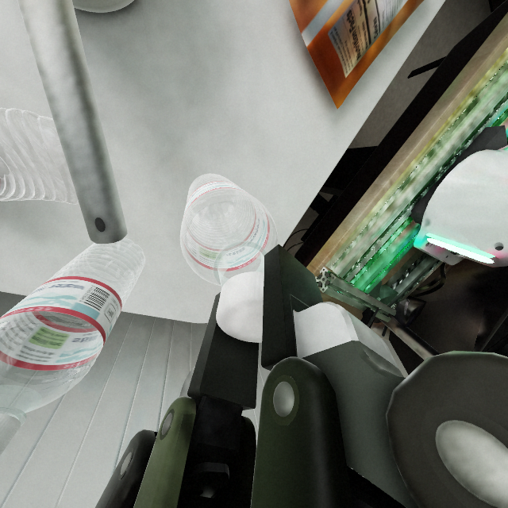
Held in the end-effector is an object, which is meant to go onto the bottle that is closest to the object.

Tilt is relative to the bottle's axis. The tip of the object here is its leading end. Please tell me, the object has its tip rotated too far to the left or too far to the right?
Too far to the right.
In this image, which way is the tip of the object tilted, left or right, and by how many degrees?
Right, 20 degrees
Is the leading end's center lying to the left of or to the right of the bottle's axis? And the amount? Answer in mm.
Right, 0.6 mm
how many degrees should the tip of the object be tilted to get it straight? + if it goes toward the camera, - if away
-3°
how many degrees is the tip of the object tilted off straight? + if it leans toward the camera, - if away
+3°
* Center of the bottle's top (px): (242, 268)
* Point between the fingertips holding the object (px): (263, 285)
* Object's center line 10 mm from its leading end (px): (255, 321)
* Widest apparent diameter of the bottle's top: 57 px
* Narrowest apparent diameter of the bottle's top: 47 px
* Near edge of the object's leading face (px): (245, 272)
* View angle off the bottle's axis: 35°
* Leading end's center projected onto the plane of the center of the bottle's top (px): (243, 267)
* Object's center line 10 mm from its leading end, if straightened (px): (264, 317)
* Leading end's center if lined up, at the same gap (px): (255, 298)
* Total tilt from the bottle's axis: 21°
